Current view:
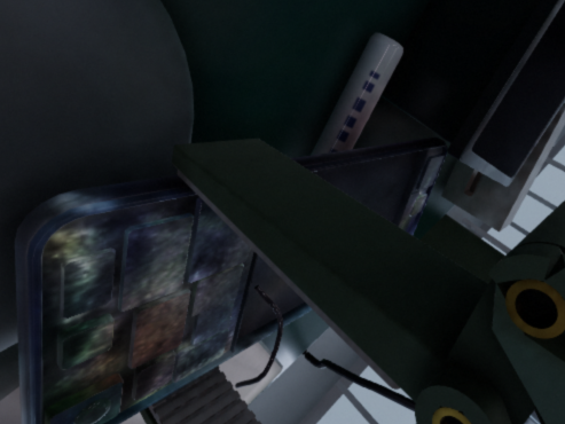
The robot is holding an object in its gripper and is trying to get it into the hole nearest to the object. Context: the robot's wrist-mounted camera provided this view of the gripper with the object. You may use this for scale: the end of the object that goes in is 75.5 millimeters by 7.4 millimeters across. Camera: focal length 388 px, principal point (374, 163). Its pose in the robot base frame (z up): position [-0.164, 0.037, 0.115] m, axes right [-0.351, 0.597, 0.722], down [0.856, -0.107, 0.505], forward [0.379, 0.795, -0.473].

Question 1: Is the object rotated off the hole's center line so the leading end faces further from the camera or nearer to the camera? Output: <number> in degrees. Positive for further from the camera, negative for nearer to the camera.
0

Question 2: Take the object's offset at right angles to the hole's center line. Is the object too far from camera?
No

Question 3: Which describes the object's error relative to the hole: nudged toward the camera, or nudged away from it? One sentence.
It's nudged toward the camera.

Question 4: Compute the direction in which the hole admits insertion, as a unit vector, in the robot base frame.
[0.00, 1.00, 0.00]

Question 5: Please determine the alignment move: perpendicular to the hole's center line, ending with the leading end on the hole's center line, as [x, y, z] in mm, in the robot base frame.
[-2.9, 0.0, -17.5]

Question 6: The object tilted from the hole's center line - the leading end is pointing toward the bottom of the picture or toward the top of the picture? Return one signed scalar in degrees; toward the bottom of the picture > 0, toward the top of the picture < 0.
-1

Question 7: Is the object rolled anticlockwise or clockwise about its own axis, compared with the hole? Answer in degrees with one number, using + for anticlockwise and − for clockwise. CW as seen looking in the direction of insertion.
1

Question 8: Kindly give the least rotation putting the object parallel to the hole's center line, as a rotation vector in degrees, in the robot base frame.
[1, 0, 0]

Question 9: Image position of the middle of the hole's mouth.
(485, 157)

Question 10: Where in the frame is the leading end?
(422, 199)

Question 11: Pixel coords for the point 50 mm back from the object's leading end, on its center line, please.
(368, 220)

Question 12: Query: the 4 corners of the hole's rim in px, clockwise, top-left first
(500, 113), (510, 117), (471, 197), (463, 192)

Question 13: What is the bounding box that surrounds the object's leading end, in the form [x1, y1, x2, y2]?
[397, 142, 450, 250]

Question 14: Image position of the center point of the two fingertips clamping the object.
(180, 264)

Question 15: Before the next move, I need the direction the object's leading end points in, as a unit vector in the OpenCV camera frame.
[0.59, -0.12, 0.80]

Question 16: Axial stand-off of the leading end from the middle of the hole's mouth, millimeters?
Hard to tell from this far: about 127 to 162 mm. A closer look would help.

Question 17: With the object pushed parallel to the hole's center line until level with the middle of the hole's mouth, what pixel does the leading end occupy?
(501, 170)
